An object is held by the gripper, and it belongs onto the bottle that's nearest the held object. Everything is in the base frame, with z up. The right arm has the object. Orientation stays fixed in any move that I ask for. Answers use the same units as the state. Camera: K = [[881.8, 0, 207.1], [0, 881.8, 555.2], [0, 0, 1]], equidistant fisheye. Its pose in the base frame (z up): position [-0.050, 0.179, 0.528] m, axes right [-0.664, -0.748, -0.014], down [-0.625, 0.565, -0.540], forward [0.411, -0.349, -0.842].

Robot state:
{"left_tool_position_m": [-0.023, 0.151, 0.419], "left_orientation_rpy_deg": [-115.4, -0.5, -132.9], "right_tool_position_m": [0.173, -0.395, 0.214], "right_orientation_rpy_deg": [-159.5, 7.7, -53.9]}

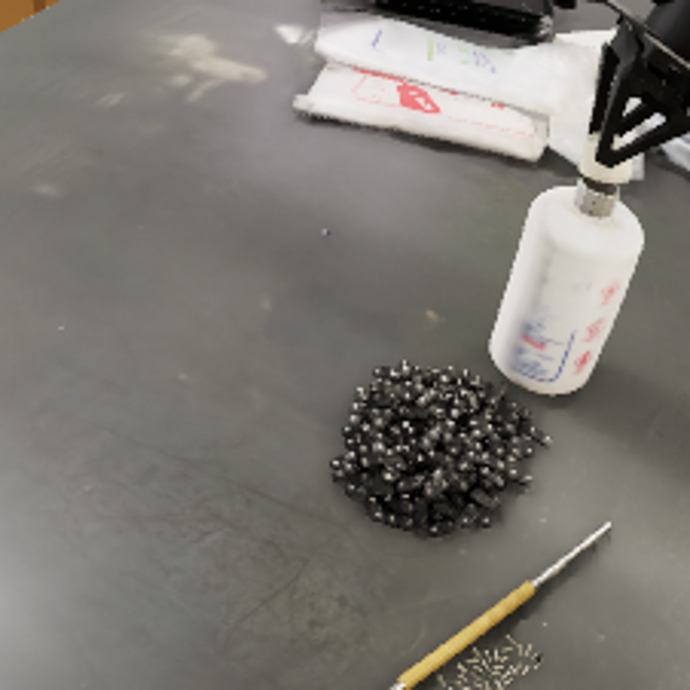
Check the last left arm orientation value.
[-115.4, -0.5, -132.9]
